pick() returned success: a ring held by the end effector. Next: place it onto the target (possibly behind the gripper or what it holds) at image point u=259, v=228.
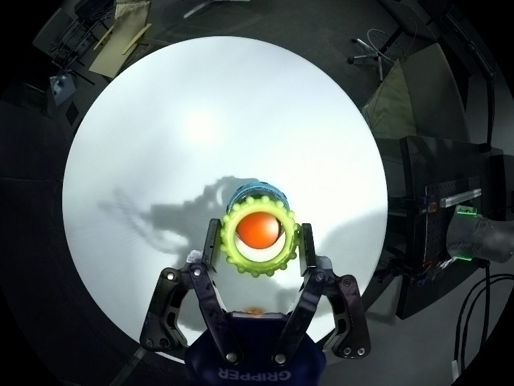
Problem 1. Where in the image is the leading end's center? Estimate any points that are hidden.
(259, 236)

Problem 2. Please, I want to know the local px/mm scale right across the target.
1.1

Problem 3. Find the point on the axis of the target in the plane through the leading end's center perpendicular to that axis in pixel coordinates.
(259, 230)

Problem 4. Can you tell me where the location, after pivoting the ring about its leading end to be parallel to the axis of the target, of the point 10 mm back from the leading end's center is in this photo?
(260, 238)

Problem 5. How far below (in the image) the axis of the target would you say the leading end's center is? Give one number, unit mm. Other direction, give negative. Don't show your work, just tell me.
+4.8

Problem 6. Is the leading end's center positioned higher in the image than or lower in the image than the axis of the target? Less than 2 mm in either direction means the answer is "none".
lower

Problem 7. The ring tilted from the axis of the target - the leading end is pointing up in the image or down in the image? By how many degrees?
5 degrees down
